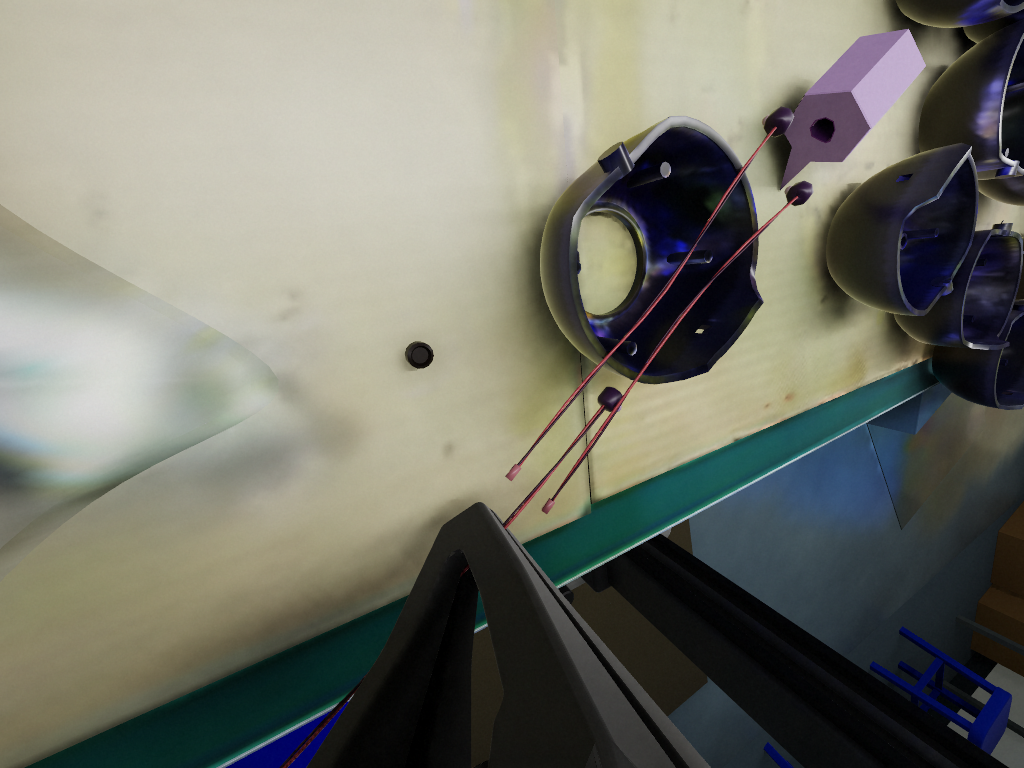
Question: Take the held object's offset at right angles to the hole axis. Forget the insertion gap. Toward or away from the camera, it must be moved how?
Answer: Away from the camera
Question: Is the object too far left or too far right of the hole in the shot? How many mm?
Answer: Right, 7.0 mm
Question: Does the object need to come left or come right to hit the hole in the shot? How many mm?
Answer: Left, 7.0 mm
